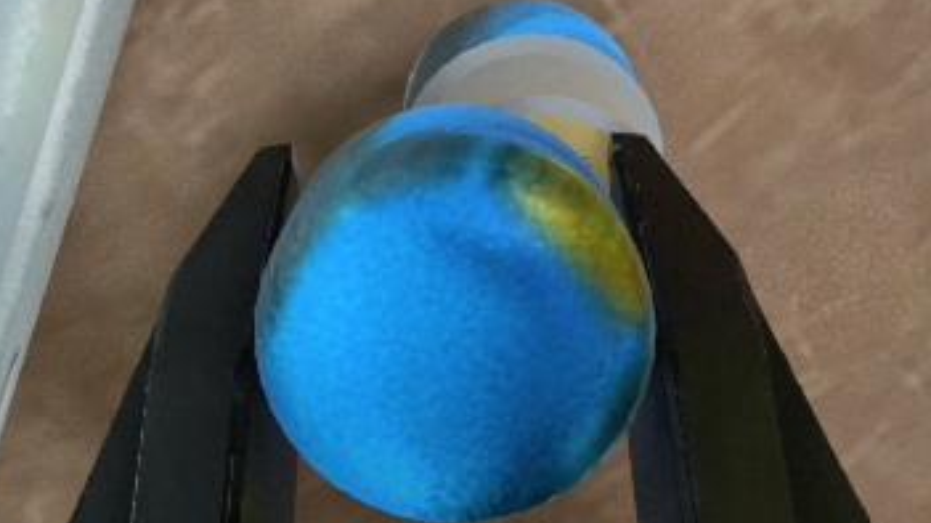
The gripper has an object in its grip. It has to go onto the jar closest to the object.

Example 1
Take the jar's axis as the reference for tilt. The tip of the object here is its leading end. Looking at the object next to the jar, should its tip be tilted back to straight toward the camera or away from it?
Its tip should be tilted back toward the camera.
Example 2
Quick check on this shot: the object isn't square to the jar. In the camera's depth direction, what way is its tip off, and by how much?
Away from the camera, 7°
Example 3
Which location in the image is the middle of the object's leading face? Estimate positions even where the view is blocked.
(454, 271)
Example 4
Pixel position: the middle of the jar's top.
(541, 217)
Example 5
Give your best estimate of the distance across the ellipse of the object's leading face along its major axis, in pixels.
344 px
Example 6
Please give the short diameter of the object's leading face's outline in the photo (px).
329 px
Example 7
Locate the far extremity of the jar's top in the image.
(551, 332)
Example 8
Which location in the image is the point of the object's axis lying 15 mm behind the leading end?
(454, 328)
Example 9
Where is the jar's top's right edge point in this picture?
(669, 205)
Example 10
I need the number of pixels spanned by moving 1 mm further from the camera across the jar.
8.8
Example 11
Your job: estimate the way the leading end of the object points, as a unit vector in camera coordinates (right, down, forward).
[0.01, -0.14, 0.99]
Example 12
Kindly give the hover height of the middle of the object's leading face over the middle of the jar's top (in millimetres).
11.7 mm
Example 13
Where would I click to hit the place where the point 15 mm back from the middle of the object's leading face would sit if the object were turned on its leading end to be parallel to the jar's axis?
(455, 348)
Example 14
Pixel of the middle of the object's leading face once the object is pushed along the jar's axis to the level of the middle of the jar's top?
(454, 223)
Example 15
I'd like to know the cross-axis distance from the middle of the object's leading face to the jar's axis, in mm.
9.2 mm
